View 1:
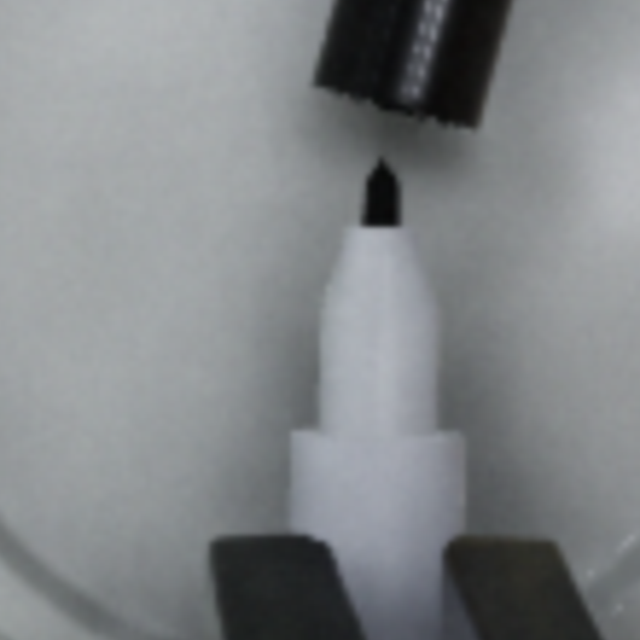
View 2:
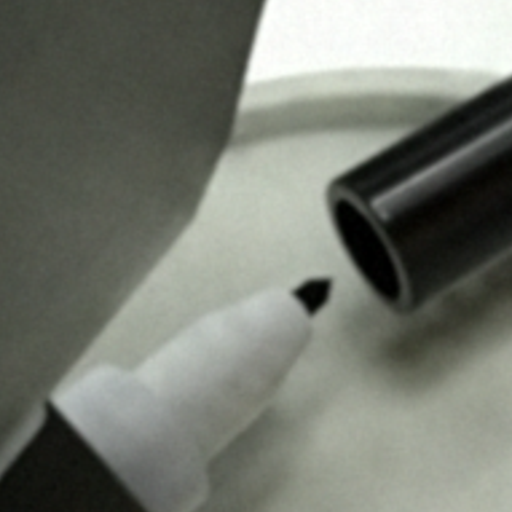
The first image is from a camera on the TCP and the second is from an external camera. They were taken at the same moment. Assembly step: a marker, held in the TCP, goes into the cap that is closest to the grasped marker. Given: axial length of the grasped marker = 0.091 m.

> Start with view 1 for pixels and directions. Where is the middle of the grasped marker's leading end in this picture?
(382, 157)

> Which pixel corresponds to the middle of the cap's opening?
(394, 110)

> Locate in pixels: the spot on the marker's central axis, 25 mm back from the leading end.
(374, 588)

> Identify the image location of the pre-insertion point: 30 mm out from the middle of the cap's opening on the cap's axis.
(255, 609)

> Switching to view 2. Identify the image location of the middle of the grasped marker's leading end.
(333, 276)

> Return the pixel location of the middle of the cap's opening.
(367, 249)

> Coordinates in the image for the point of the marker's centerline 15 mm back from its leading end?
(159, 424)

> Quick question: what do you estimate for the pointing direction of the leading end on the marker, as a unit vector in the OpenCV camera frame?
[0.61, -0.47, 0.64]

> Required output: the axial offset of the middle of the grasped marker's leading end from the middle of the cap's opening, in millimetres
2.8 mm

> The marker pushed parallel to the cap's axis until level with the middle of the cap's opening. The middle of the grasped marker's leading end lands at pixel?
(369, 254)

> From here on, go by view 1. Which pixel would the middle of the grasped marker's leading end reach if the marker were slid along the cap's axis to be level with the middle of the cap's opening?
(394, 110)

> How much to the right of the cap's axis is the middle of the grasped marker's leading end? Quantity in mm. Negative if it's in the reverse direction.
0.0

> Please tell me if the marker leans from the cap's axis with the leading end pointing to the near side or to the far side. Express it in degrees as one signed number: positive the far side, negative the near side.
1

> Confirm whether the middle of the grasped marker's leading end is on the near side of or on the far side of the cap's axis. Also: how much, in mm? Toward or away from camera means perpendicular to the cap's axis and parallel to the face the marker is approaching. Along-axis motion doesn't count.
far side, 0.4 mm

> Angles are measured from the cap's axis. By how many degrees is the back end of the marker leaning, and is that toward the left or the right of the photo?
15°, toward the right.

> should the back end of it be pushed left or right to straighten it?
left

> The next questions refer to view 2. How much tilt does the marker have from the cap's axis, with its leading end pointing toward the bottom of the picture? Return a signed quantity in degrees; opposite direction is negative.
-8

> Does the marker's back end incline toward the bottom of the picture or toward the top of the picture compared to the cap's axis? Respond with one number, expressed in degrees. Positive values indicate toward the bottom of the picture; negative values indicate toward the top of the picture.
8

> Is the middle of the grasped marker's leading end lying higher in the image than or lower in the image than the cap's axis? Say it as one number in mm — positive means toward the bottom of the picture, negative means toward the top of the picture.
0.4

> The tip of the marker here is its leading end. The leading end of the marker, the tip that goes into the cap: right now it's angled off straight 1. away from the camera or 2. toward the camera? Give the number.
1

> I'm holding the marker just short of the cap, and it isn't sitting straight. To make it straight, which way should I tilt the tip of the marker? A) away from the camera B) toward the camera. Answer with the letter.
B
